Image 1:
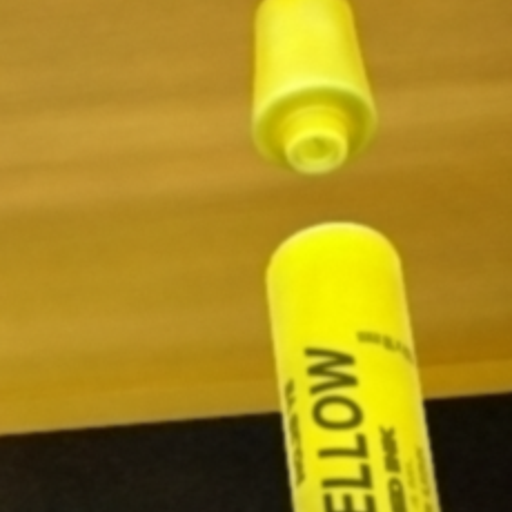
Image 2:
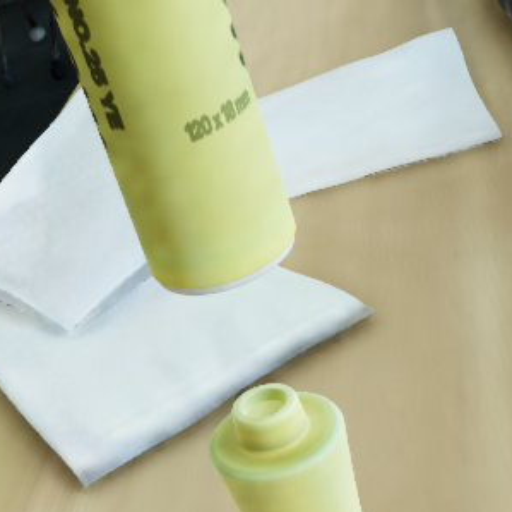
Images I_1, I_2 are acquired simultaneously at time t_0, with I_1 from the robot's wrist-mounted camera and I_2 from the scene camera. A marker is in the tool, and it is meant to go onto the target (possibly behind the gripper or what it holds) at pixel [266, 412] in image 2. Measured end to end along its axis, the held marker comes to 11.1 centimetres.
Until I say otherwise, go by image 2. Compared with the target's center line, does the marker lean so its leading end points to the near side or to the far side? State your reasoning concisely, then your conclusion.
If it were straight, the marker would be seen about 63° from end-on
It's seen about 62° from end-on
Its rear end leans 63 - 62 = 1° to the near side, so its leading end points to the far side
Answer: far side
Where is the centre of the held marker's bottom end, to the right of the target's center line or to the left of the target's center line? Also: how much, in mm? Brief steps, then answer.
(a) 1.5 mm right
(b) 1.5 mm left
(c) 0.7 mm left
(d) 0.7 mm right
Leading end at [224, 256], target at [266, 412]
Gap along the axis ≈ 24.8 mm
Pushed straight on, it lands at [278, 413]
Its miss has a component of 11.2 px right
Scale that way ≈ 7.59 px/mm
Offset = 11.2 / 7.59 = 1.5 mm
Answer: a
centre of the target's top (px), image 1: [316, 146]
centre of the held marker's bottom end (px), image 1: [331, 265]
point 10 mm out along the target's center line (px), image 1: [321, 195]
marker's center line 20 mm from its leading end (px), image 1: [348, 380]
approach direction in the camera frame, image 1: [-0.02, -0.82, 0.58]
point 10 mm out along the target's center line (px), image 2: [245, 353]
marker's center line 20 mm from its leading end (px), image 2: [174, 110]
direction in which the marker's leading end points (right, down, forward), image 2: [0.39, 0.78, 0.49]
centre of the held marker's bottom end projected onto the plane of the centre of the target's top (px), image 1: [318, 137]
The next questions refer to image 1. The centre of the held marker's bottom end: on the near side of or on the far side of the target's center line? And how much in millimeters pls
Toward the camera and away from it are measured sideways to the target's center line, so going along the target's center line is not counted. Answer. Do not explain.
1.7 mm to the near side
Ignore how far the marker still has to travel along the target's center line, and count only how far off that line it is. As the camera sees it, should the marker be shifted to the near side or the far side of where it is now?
the far side
